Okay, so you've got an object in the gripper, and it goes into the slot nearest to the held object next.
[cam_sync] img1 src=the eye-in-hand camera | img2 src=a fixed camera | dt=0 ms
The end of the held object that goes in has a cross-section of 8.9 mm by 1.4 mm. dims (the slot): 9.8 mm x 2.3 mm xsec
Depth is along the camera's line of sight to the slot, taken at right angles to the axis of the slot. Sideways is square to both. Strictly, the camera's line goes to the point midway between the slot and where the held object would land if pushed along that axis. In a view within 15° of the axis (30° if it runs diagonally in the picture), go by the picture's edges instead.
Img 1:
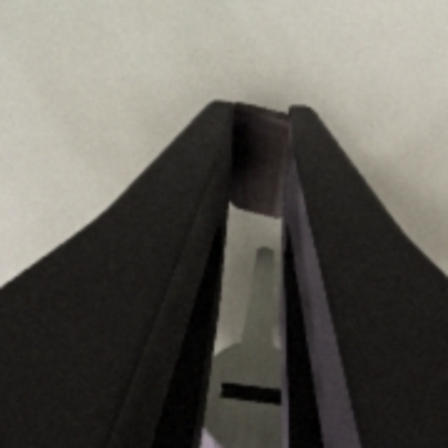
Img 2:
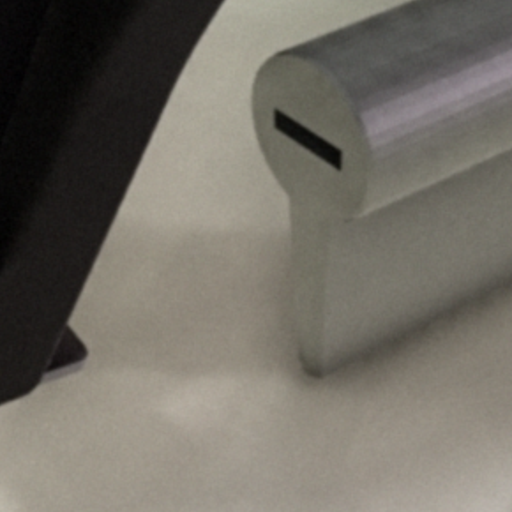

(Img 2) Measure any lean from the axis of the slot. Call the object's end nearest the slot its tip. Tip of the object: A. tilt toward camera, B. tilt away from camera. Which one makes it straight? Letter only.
A
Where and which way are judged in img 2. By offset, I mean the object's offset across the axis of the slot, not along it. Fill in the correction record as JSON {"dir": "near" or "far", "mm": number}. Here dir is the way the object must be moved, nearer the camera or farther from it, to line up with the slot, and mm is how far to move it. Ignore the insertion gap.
{"dir": "near", "mm": 5.8}
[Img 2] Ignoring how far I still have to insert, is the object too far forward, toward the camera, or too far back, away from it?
It's too far back.
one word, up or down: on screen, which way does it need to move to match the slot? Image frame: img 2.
up
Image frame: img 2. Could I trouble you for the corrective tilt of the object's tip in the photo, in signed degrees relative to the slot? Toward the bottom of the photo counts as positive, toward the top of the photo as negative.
-6.3°
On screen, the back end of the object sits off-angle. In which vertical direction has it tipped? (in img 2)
Up
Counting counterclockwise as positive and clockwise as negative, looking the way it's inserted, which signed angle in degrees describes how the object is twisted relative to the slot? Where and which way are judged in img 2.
-12.6°
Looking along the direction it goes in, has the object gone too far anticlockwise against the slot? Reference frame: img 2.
No
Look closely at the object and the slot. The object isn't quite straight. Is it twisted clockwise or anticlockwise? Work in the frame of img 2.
clockwise
